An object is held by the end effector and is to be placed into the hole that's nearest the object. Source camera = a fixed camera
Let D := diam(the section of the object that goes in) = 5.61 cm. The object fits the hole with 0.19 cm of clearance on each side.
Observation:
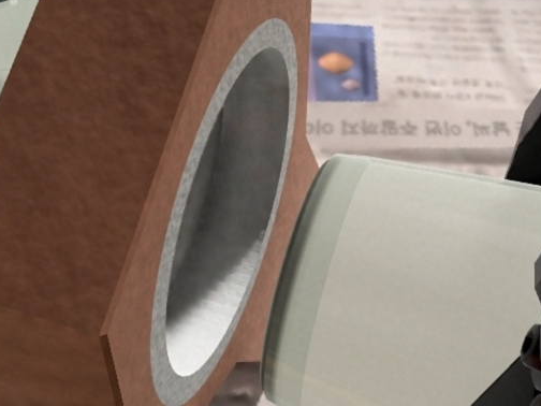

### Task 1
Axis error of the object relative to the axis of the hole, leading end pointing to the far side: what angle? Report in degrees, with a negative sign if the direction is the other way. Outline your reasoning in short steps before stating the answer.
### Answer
If it were straight, the object would be seen about 81° from end-on
It's seen about 81° from end-on
Its tail end leans 81 - 81 = 0°
So: 0
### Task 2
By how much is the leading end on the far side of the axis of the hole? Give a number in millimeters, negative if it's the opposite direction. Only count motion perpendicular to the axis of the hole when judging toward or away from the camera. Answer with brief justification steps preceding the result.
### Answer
Leading end at (299, 273), hole at (236, 209)
Gap along the axis ≈ 9.3 mm
Pushed straight in, it lands at (258, 261)
Its miss has a component of 35.1 px to the far side
Scale that way ≈ 1.15 px/mm
Offset = 35.1 / 1.15 = 30.5 mm
So: +30.5
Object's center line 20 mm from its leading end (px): (391, 299)
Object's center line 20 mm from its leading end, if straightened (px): (391, 299)
